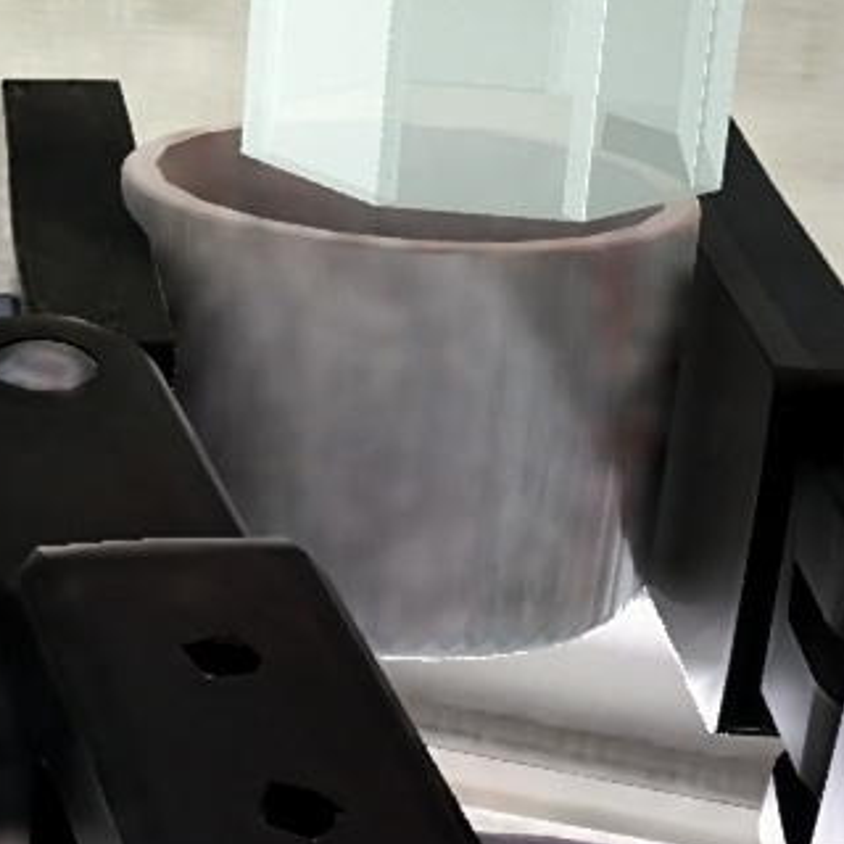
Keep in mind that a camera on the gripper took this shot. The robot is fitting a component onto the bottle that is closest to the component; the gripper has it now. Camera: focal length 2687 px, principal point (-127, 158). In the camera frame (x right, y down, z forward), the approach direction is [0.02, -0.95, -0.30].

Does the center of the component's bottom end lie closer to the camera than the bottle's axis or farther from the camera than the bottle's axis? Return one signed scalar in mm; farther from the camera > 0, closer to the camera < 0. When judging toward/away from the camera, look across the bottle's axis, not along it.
2.3

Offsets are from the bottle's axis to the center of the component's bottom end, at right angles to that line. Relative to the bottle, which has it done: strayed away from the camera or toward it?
away

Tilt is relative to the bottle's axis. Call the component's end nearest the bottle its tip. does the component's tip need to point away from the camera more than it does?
no

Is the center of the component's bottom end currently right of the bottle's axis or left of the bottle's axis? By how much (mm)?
3.5 mm left

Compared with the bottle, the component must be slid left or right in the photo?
Right

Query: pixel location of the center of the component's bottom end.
(407, 173)

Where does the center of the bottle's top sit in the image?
(474, 142)

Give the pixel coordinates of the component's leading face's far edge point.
(415, 113)

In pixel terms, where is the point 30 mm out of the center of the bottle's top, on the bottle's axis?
(429, 633)

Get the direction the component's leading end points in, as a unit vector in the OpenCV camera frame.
[0.04, -0.97, -0.24]

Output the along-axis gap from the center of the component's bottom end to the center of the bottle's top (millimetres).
2.8

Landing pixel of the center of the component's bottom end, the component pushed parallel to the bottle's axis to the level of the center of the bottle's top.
(411, 125)

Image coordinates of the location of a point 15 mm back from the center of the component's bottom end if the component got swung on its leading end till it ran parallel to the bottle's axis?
(387, 418)
